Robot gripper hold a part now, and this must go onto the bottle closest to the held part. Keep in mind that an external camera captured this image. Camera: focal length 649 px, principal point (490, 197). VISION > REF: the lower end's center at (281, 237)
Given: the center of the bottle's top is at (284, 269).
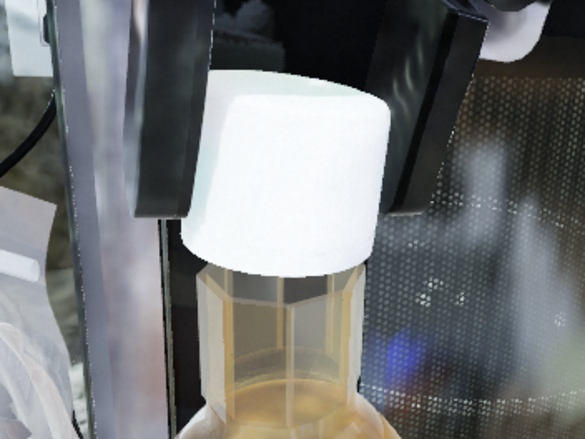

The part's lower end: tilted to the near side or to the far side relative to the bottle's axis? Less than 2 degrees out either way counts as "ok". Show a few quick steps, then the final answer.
If it were straight, the part would be seen about 67° from end-on
It's seen about 68° from end-on
Its back end leans 68 - 67 = 1° to the far side, so its lower end points to the near side
=> ok
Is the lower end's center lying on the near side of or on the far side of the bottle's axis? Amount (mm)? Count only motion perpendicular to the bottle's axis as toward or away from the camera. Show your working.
Lower end at (281, 237), bottle at (284, 269)
Gap along the axis ≈ 3.9 mm
Pushed straight on, it lands at (281, 259)
Its miss has a component of 10.3 px to the far side
Scale that way ≈ 2.62 px/mm
Offset = 10.3 / 2.62 = 3.9 mm
=> 3.9 mm to the far side
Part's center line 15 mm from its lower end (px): (291, 149)
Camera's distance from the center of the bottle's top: 11.0 cm
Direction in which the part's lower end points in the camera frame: [-0.19, 0.94, 0.27]
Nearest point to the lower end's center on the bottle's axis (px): (284, 247)
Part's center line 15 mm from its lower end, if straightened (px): (281, 149)
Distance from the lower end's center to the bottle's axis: 4.0 mm
